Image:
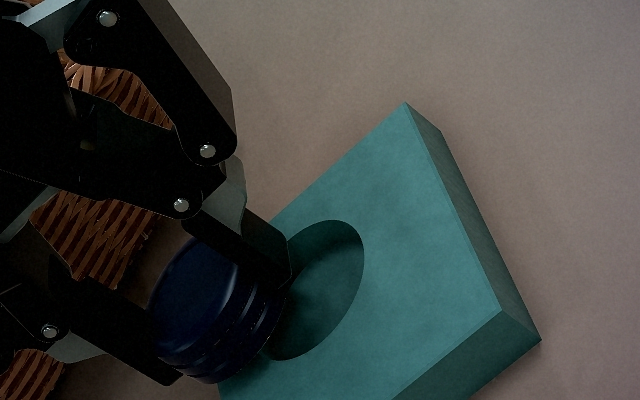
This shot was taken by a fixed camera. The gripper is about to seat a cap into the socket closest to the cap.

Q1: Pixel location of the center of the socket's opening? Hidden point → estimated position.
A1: [304, 288]

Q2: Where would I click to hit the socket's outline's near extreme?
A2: [345, 314]

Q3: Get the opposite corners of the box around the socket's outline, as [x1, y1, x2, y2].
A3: [247, 219, 364, 360]

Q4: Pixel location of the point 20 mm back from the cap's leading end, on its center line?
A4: [188, 286]

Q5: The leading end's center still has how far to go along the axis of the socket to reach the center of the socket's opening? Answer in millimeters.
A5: 4 mm

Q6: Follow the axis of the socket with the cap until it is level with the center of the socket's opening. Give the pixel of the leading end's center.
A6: [247, 323]

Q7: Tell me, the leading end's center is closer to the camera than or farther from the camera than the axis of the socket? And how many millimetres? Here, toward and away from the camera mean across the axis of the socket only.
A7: Farther, 15 mm

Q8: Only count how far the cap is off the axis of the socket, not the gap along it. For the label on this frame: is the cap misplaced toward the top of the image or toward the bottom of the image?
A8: Bottom

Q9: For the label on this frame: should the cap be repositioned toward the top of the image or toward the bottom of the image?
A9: Top

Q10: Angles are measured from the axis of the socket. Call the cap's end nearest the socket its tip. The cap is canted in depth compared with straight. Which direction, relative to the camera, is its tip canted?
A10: Toward the camera
